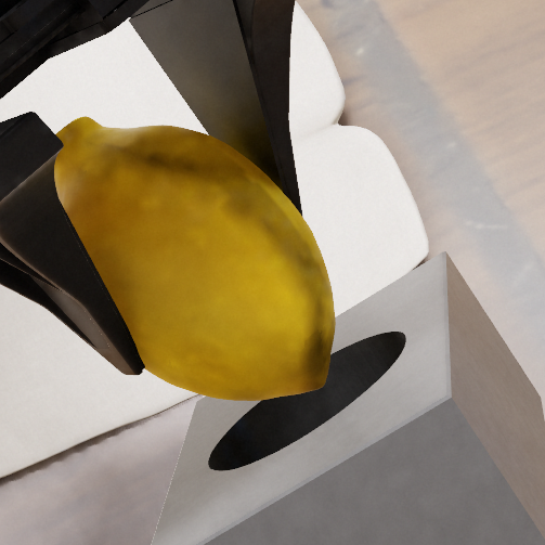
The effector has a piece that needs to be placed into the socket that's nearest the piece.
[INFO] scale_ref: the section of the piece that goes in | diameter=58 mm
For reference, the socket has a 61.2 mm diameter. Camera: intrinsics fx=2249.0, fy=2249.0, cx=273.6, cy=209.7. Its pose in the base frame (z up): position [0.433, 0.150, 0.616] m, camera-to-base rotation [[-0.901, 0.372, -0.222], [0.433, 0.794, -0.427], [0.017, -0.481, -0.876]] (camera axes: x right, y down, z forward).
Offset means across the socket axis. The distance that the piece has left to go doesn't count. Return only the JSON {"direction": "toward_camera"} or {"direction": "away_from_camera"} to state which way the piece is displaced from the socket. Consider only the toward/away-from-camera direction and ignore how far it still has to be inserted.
{"direction": "toward_camera"}

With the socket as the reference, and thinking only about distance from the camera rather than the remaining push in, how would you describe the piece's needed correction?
Further from the camera

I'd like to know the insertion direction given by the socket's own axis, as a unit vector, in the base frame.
[-0.22, 0.82, -0.52]

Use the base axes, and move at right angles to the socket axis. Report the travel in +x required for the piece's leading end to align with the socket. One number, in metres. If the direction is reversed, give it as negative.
+0.0039

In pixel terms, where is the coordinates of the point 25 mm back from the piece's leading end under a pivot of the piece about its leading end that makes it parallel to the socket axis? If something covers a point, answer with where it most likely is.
(269, 306)

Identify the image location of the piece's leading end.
(323, 386)

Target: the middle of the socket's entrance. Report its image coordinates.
(306, 400)

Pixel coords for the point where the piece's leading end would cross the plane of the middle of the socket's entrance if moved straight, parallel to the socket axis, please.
(328, 394)

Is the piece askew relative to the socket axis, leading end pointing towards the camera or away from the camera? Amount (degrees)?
21° towards

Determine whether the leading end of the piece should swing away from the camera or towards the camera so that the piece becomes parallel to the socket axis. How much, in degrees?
21° away

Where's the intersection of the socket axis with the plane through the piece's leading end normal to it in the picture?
(300, 391)

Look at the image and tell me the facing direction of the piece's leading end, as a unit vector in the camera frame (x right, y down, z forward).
[0.71, 0.68, -0.19]

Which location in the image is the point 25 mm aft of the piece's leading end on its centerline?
(253, 319)

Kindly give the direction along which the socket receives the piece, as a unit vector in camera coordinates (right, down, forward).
[0.55, 0.82, 0.16]

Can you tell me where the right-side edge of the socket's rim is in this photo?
(404, 334)
